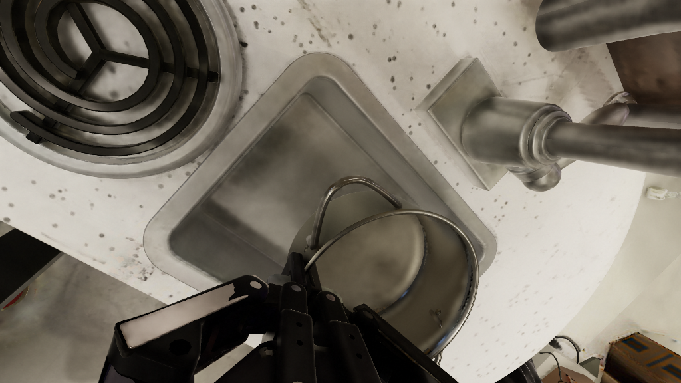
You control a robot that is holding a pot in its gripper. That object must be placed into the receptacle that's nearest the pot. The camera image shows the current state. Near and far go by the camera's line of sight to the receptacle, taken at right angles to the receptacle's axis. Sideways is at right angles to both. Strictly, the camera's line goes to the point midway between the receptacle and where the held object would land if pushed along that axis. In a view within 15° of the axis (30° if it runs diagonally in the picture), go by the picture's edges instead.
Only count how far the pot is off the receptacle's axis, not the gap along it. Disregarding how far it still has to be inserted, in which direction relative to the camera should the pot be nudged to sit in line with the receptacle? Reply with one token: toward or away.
toward
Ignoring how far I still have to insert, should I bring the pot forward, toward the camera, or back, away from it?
I should bring it forward.
